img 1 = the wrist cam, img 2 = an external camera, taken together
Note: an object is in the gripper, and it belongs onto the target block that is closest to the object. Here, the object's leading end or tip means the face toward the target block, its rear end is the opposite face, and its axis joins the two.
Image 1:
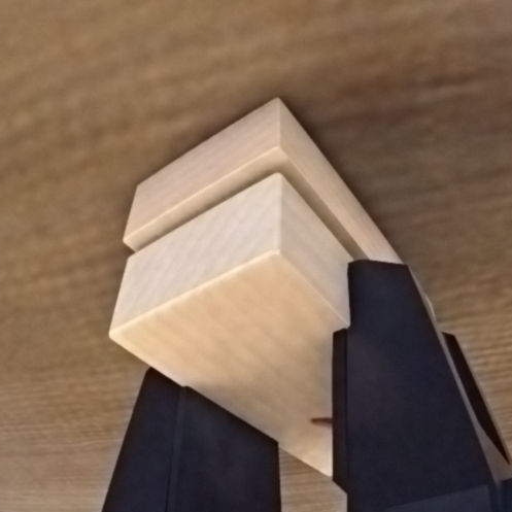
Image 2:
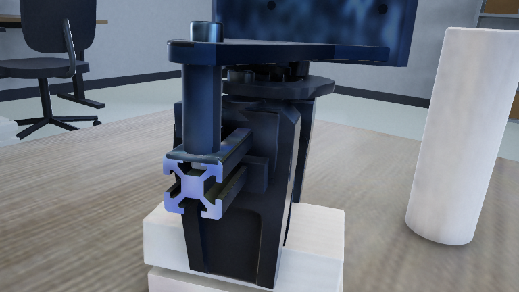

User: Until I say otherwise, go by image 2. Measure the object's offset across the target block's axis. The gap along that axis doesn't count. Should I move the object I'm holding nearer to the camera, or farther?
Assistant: I should move it nearer.
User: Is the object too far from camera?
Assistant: Yes
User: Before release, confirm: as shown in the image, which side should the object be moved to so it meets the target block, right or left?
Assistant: Right
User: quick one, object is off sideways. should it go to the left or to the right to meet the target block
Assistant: to the right
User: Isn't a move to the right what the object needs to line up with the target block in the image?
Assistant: Yes
